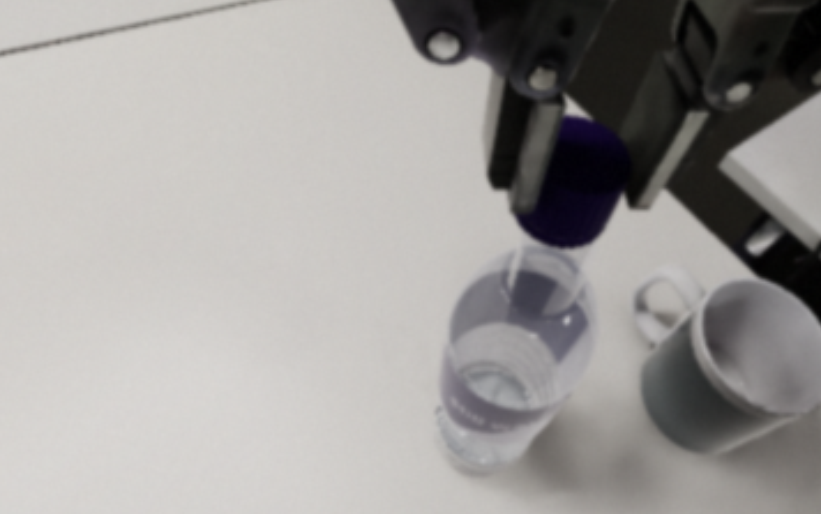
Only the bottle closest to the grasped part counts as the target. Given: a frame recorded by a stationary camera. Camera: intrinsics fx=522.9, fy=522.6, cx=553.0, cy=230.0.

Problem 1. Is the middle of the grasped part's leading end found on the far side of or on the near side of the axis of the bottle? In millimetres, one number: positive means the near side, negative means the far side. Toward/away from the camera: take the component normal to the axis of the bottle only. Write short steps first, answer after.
Leading end at (559,209), bottle at (544,280)
Gap along the axis ≈ 34.4 mm
Pushed straight on, it lands at (536,266)
Its miss has a component of 9.6 px to the far side
Scale that way ≈ 2.4 px/mm
Offset = 9.6 / 2.4 = 4.0 mm
So: -4.0
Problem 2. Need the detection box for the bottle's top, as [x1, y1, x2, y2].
[500, 242, 586, 321]
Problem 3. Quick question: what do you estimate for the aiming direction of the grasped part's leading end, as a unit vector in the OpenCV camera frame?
[-0.23, 0.58, 0.79]
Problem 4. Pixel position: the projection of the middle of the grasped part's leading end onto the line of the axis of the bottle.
(568,224)
